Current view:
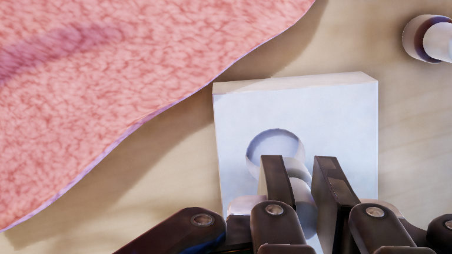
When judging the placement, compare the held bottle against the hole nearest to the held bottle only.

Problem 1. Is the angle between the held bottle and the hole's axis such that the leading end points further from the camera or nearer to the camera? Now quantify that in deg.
further, 1 degree

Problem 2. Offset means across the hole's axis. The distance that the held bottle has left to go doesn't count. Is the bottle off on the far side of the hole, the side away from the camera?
Yes

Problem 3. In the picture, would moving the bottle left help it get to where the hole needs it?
Yes

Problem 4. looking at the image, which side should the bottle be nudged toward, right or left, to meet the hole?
left

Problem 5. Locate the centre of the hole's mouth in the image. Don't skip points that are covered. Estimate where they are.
(275, 157)

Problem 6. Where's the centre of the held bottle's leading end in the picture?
(284, 179)

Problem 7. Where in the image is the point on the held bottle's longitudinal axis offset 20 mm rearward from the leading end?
(291, 197)

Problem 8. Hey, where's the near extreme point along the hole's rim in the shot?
(266, 129)

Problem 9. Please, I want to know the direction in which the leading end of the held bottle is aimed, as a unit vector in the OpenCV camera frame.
[-0.01, -0.23, 0.97]

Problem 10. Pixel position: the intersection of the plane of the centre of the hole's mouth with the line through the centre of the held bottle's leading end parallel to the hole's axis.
(281, 170)
